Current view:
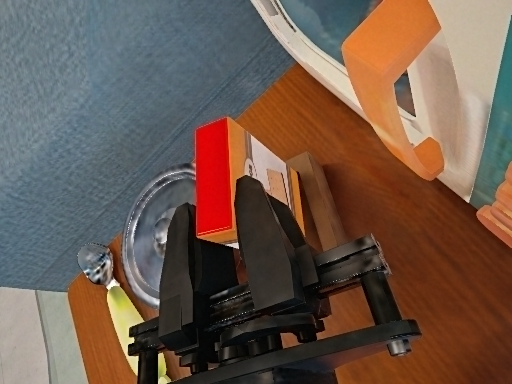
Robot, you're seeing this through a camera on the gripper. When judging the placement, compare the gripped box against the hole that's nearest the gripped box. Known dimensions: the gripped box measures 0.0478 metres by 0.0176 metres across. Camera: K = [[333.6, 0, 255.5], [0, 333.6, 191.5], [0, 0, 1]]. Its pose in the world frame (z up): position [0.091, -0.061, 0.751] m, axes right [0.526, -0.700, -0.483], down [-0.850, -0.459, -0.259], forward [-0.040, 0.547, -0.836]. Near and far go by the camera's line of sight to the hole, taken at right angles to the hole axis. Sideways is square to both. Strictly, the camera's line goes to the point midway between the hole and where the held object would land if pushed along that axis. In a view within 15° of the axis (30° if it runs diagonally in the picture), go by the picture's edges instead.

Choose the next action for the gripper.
Twist the gripped box 9° counterclockwise, as seen from its rear end. Shift the gripped box 2.1 mm towards the camera. Then guide it straight in.

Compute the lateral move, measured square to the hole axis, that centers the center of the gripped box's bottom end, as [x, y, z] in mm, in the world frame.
[0.6, -2.1, 0.0]

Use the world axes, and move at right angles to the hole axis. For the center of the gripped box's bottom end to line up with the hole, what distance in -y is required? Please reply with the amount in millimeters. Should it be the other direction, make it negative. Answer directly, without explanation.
2.1

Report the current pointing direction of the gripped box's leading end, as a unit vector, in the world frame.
[-0.01, -0.01, -1.00]
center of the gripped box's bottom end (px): [288, 214]
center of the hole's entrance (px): [293, 216]
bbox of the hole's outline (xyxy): [267, 170, 324, 266]
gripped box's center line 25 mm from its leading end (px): [268, 204]
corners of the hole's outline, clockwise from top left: [267, 184], [298, 170], [324, 254], [288, 266]
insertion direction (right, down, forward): [0.48, 0.26, 0.84]
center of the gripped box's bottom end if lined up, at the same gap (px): [291, 215]
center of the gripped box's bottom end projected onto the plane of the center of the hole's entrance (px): [290, 215]
